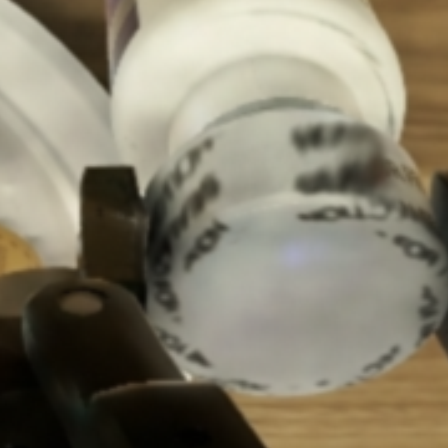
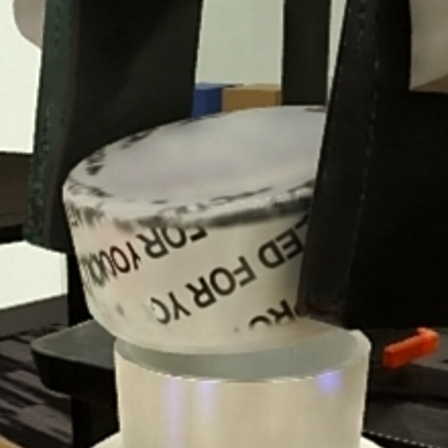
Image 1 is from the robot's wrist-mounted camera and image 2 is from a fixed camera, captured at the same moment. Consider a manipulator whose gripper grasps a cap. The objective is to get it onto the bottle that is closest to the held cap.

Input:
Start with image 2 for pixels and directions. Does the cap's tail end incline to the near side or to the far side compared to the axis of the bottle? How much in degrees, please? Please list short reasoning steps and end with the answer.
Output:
Leading end at [243, 289]
10 mm back along its center line: [233, 213]
If it were straight, that would be at [244, 208]
The difference has a component of 2.5 px to the near side
At about 1.58 px/mm, that's 2.5 / 1.58 = 1.6 mm
Its tail end leans asin(1.6 / 10) = 9° that way, so its leading end points to the far side
Final answer: 9 degrees to the near side
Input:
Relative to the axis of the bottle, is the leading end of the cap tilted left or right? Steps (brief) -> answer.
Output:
Leading end at [243, 289]
10 mm back along its center line: [233, 213]
If it were straight, that would be at [244, 208]
The difference has a component of 10.8 px left
At about 8.48 px/mm, that's 10.8 / 8.48 = 1.3 mm
Its tail end leans asin(1.3 / 10) = 7° that way, so its leading end points right
Final answer: Right
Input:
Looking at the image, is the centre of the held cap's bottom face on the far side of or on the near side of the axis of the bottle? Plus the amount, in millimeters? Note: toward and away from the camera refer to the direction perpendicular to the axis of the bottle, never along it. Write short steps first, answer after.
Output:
Image 2: leading end at [243, 289], bottle at [239, 341]
Image 1: leading end at [278, 205], bottle at [278, 191]
Let g be the gap along the axis, d the offset away from image 2's camera, and s the offset to the right in image 2
s ≈ 0.5 mm
In image 2 it looks 6.4 mm out along the axis: 0.96 g + 0.3 d = 6.4
In image 1 it looks 1.7 mm out along the axis: 0.58 g - 0.73 d - 0.36 s = 1.7
Solving: g = 6.0 mm, d = 2.2 mm
Final answer: 2.2 mm to the far side
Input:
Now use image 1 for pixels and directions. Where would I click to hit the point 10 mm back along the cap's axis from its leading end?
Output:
[289, 261]
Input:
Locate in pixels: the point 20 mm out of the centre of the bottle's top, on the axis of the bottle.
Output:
[302, 280]
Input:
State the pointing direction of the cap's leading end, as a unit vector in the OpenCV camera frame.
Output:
[-0.01, -0.62, 0.79]
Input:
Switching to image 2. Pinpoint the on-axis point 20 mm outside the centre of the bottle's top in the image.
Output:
[241, 179]
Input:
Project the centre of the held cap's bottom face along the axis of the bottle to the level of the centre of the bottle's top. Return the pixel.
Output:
[243, 336]
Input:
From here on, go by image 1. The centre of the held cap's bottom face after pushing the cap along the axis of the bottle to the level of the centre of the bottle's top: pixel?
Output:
[271, 180]
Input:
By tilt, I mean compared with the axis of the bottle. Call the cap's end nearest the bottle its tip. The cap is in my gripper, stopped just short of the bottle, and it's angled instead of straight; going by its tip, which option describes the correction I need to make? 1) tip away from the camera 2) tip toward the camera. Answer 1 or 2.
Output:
1
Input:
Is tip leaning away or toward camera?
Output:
toward
